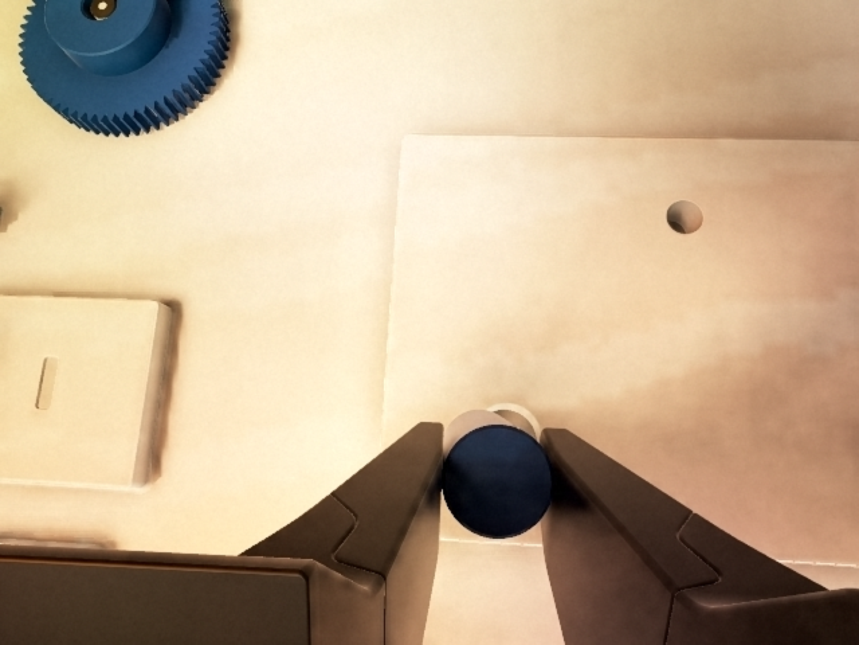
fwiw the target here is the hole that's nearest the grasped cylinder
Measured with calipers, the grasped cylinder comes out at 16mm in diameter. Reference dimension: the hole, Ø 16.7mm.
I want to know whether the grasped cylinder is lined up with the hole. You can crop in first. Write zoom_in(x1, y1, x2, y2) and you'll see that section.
zoom_in(370, 310, 610, 550)
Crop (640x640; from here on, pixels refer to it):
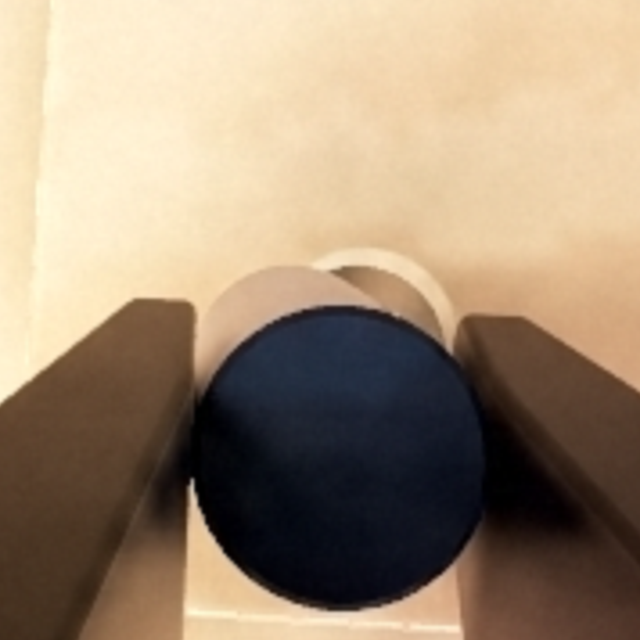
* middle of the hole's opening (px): (365, 342)
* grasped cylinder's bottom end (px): (291, 365)
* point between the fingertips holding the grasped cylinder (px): (304, 388)
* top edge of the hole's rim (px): (362, 249)
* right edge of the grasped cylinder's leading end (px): (391, 364)
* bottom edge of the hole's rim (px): (367, 438)
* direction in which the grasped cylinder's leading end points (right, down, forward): [0.02, 0.09, 1.00]
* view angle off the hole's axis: 4.2°
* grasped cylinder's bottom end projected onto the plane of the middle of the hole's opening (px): (290, 375)
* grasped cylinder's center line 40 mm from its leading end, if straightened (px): (292, 332)
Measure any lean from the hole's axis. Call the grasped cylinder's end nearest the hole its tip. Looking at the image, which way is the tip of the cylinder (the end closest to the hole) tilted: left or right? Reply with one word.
left
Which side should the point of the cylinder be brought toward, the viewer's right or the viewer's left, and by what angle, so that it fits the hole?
The viewer's right, 2.9°
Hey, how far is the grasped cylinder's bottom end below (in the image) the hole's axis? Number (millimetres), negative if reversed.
2.9
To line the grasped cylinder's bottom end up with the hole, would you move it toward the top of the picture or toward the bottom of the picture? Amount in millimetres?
up, 2.9 mm
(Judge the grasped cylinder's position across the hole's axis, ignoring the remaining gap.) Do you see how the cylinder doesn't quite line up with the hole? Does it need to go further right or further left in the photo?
It needs to go further right.
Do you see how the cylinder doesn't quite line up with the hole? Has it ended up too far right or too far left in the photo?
It's ended up too far left.
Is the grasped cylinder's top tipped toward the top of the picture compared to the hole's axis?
no
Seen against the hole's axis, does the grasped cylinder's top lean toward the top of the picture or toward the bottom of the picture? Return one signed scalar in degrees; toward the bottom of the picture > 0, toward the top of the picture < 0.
8.4
